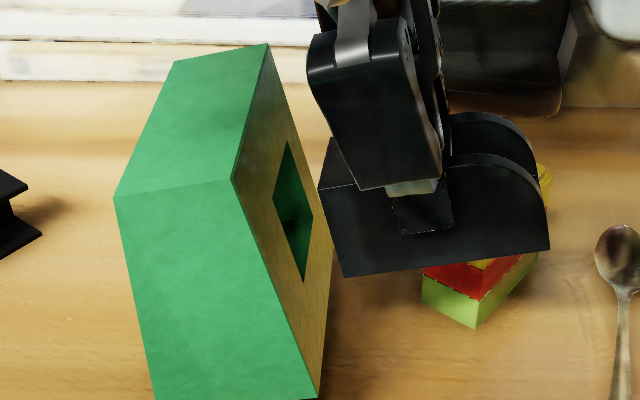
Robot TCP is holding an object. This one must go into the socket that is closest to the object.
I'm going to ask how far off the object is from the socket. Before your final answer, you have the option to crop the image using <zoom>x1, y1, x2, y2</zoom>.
<zoom>190, 20, 570, 400</zoom>
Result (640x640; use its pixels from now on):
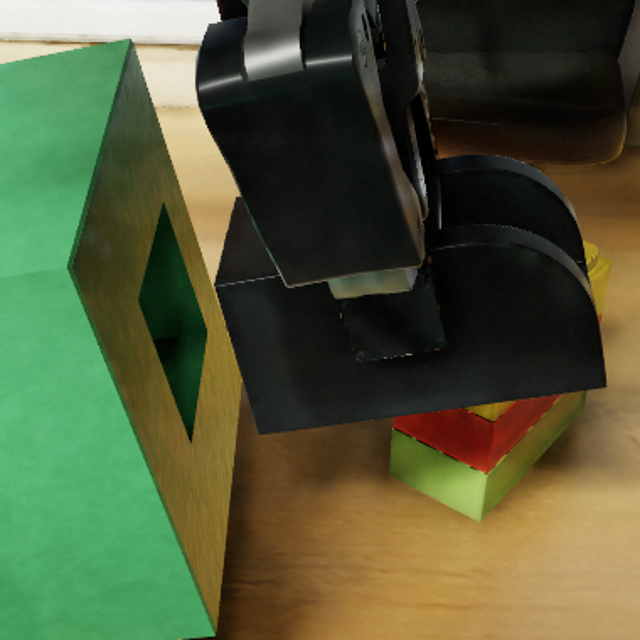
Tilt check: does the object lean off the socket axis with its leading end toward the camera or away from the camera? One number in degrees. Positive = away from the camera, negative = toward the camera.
1
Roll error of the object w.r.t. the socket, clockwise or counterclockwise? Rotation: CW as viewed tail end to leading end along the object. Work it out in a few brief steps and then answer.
Across its leading end, its midline runs from (223, 233) to (265, 380)
Matched to the socket, that would run from (222, 236) to (265, 377)
So it's rolled about 3° clockwise
Answer: clockwise
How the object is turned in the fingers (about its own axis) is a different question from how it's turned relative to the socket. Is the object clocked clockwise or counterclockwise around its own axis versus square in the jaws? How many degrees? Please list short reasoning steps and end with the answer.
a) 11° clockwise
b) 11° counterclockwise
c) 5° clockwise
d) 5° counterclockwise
Across its leading end, its midline runs from (223, 233) to (265, 380)
Square in the fingers, that would run from (222, 238) to (266, 375)
So it's rolled about 5° clockwise
Answer: c
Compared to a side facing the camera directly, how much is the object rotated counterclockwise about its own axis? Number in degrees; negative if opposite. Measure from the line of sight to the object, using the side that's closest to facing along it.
35
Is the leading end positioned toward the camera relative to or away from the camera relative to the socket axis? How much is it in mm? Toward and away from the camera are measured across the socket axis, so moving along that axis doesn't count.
toward, 0.4 mm
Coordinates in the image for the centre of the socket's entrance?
(176, 317)
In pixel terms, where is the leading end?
(245, 309)
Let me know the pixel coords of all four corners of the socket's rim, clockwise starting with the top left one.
(160, 191), (207, 331), (192, 447), (138, 301)
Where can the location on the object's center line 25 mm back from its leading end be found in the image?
(345, 296)
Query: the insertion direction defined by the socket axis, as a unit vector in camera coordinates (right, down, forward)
[-0.97, 0.14, 0.22]
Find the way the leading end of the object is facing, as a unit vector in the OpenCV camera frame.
[-0.96, 0.13, 0.23]
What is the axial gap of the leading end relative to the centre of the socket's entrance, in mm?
17.7 mm
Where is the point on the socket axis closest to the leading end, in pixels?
(245, 307)
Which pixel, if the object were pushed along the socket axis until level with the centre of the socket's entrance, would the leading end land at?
(176, 320)
